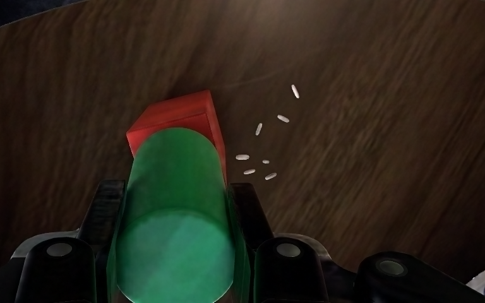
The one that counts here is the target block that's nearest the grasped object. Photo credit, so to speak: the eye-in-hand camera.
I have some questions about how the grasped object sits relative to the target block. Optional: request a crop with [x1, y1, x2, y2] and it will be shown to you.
[30, 43, 290, 303]
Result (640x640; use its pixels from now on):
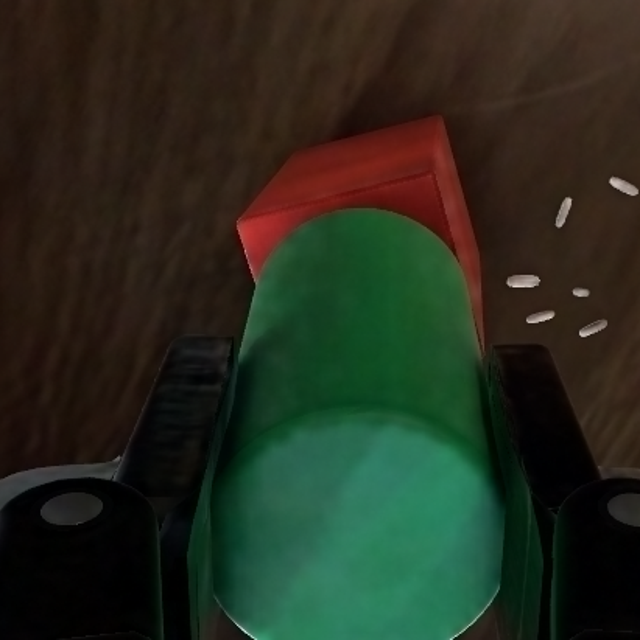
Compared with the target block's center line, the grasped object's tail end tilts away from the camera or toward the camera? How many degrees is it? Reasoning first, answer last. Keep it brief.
Leading end at (362, 304)
50 mm back along its center line: (360, 499)
If it were straight, that would be at (322, 447)
The difference has a component of 42.9 px away from the camera
At about 9.4 px/mm, that's 42.9 / 9.4 = 4.6 mm
Its tail end leans asin(4.6 / 50) = 5° that way, so its leading end points toward the camera
Answer: 5 deg away
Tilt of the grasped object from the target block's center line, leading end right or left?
left
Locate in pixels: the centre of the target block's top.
(362, 291)
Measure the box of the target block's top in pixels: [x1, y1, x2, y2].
[233, 169, 486, 409]
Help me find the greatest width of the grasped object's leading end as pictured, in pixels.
214
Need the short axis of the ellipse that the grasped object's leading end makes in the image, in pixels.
191
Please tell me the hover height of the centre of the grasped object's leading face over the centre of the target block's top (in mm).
5.8
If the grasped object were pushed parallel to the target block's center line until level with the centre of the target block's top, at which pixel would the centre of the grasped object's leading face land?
(365, 292)
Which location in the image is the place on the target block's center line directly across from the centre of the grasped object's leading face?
(359, 303)
